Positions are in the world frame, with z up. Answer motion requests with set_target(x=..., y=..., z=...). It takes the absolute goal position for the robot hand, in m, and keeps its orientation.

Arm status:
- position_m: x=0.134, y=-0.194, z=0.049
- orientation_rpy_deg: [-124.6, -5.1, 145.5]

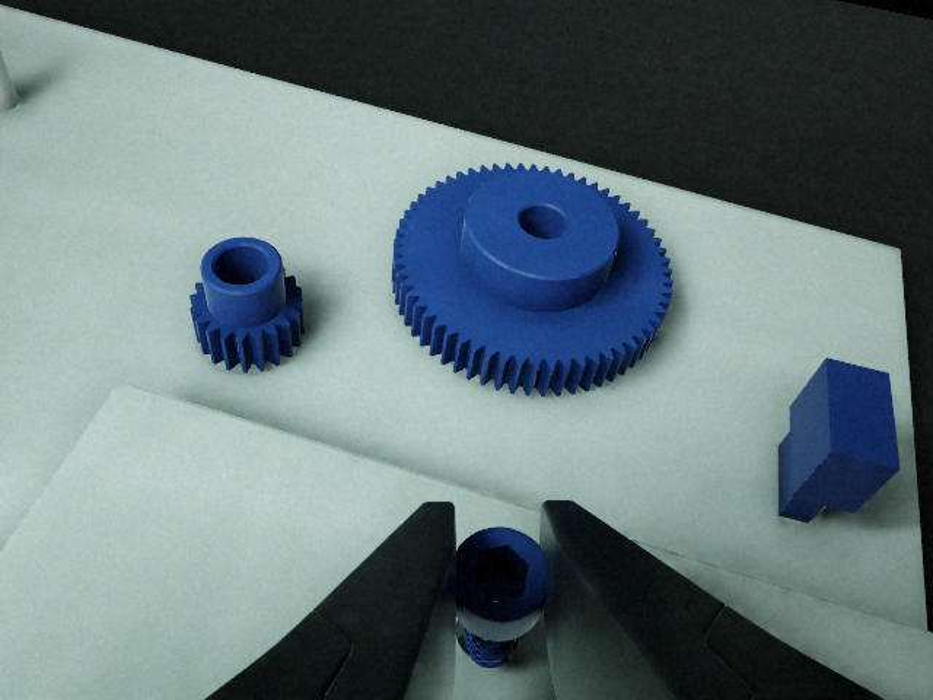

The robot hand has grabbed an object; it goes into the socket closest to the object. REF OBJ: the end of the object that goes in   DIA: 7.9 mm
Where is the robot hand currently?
x=0.134, y=-0.194, z=0.049
